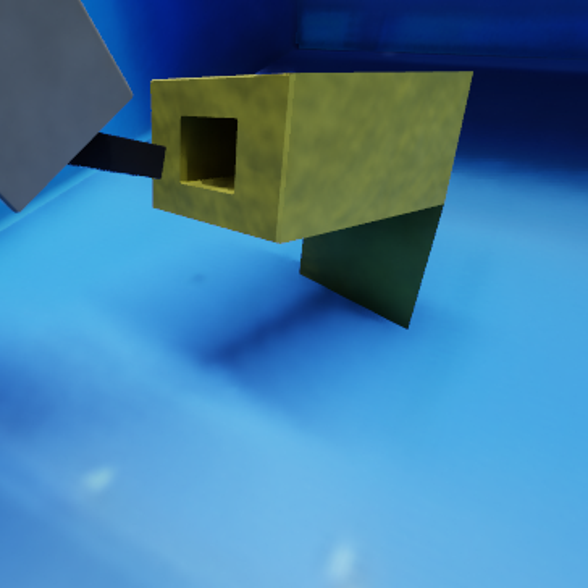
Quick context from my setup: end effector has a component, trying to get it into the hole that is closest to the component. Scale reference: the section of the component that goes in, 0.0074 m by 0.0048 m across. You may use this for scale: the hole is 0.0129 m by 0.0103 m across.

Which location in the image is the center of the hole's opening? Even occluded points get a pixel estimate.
[206, 153]
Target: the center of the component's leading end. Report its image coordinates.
[149, 161]
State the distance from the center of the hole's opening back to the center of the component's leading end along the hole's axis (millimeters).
5.8
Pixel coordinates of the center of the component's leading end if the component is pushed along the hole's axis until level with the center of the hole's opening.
[179, 158]
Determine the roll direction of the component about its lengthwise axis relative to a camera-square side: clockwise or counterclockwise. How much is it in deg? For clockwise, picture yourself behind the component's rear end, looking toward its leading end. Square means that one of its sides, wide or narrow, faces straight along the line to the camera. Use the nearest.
3.2° counterclockwise
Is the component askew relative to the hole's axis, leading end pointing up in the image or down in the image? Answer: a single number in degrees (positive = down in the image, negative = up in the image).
13.1
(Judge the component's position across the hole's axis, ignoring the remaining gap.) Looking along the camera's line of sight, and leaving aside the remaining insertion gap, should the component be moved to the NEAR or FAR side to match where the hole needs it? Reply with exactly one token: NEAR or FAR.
NEAR
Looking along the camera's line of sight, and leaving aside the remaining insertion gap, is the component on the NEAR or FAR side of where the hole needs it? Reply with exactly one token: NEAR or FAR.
FAR
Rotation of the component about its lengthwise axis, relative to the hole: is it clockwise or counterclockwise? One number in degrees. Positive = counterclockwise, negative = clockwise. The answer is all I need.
2.6
